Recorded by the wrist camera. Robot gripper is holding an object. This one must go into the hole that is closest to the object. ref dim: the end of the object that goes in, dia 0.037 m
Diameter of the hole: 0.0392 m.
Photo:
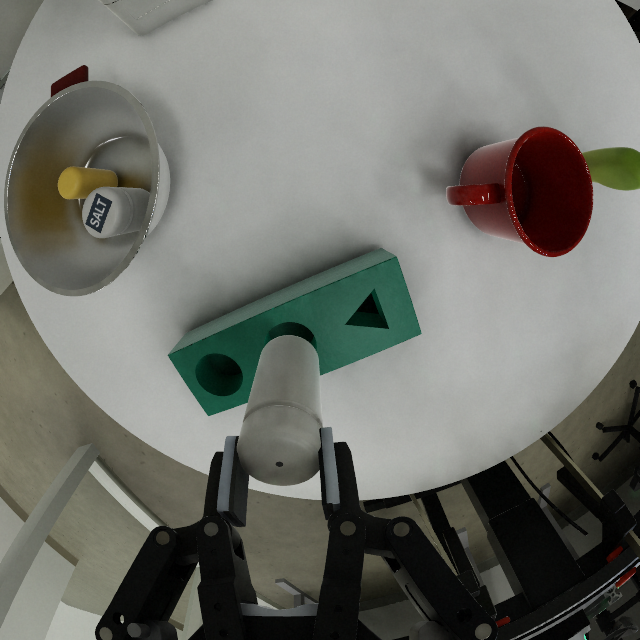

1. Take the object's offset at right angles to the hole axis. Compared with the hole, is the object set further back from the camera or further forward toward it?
Further forward

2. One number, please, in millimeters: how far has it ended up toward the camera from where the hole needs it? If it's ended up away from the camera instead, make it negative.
+6.2 mm

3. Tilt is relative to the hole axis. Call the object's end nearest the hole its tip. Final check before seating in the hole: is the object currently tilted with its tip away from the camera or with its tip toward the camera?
It is tilted with its tip 2° toward the camera.

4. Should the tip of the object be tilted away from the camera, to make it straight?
Yes

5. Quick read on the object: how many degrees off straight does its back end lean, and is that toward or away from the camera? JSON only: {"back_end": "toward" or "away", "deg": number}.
{"back_end": "away", "deg": 2}
